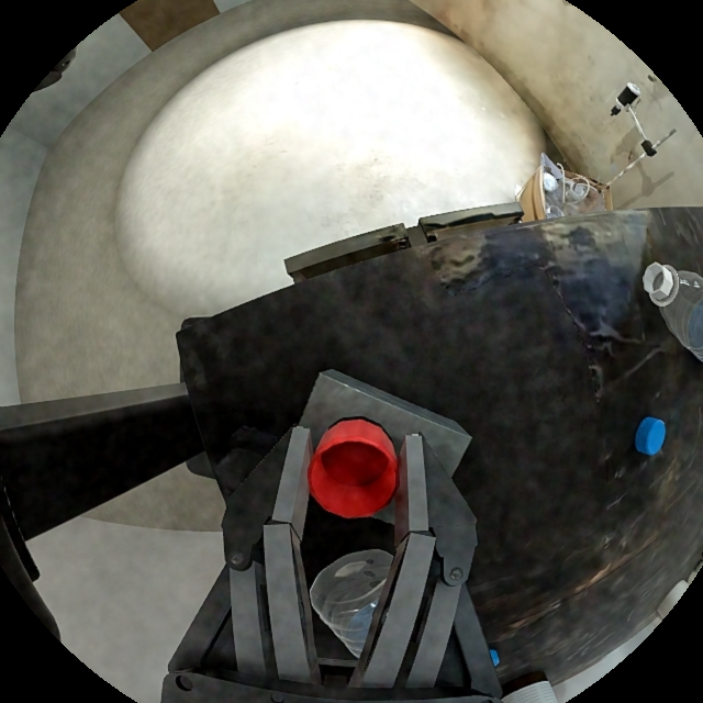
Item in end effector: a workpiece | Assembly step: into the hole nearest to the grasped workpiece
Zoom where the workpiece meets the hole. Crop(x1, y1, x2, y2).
crop(270, 380, 400, 510)
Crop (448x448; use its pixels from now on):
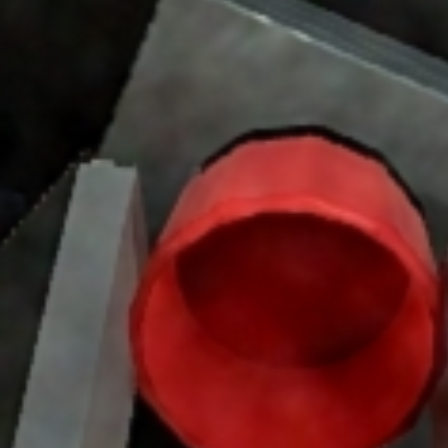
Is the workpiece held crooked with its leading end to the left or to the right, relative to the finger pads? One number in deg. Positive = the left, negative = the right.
0
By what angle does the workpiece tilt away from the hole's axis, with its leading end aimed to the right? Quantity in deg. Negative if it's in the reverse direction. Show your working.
Leading end at (295, 259)
20 mm back along its center line: (290, 316)
If it were straight, that would be at (278, 317)
The difference has a component of 11.5 px to the right
At about 8.56 px/mm, that's 11.5 / 8.56 = 1.3 mm
Its back end leans asin(1.3 / 20) = 4° that way, so its leading end points to the left
Answer: -4
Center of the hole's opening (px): (296, 251)
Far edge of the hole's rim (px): (264, 363)
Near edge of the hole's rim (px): (331, 128)
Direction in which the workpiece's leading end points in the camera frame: [0.04, 0.02, 1.00]
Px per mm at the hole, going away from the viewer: 6.6
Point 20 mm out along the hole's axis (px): (280, 307)
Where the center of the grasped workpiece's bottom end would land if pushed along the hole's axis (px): (297, 251)
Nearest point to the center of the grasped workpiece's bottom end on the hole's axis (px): (294, 259)
